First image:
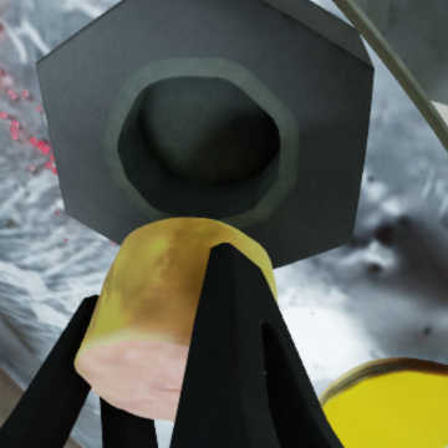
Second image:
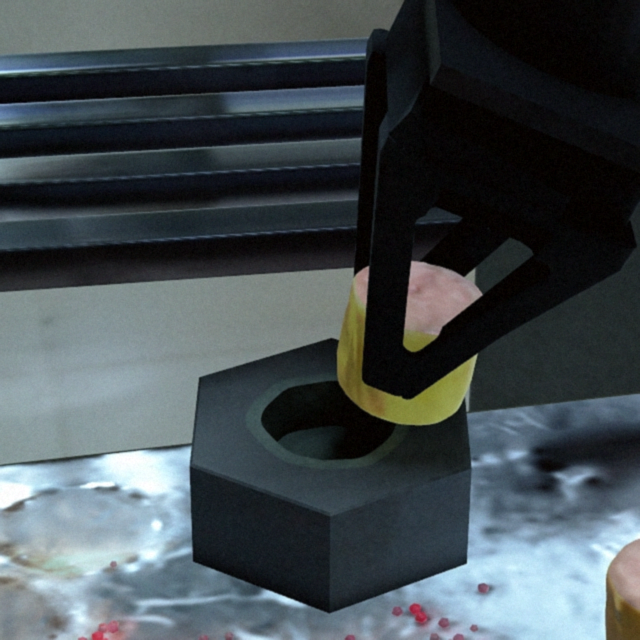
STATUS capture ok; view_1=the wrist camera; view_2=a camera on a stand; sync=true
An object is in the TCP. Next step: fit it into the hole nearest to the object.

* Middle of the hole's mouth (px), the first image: [196, 155]
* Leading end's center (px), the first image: [194, 265]
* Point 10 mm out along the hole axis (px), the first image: [186, 177]
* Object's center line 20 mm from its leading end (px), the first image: [181, 338]
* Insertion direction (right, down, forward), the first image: [0.31, -0.45, 0.84]
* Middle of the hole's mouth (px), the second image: [330, 419]
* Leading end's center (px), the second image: [399, 393]
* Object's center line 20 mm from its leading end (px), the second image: [413, 332]
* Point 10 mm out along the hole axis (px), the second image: [331, 390]
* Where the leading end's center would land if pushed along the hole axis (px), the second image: [398, 437]
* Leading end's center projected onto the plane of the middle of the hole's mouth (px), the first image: [207, 227]
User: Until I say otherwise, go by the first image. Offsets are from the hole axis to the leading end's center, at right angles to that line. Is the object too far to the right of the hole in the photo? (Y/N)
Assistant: Y
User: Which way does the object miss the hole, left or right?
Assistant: right
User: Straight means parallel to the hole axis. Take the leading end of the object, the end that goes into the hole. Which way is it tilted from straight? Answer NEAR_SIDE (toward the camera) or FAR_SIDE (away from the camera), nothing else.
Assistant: NEAR_SIDE
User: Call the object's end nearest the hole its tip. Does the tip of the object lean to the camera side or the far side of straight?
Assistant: It leans to the camera side, by 6°.
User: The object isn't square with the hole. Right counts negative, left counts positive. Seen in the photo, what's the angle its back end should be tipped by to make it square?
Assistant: 8°
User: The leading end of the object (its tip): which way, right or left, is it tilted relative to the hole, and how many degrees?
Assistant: Left, 8°
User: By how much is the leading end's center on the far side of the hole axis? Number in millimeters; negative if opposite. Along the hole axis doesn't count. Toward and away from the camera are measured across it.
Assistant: 18.8
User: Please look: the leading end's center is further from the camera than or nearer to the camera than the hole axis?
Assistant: Further
